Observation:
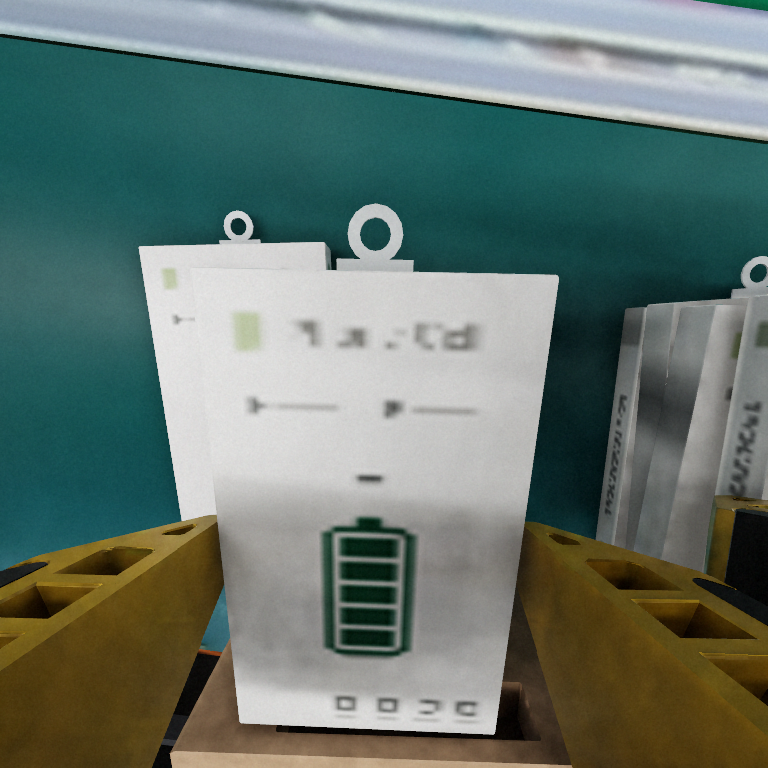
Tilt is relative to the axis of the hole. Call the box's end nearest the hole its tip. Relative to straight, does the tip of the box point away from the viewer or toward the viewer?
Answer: away
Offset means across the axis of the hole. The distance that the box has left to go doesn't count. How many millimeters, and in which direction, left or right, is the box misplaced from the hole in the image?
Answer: 12.3 mm, left
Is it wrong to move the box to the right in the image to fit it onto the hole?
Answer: No
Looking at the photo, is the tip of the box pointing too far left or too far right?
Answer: It's pointing too far left.
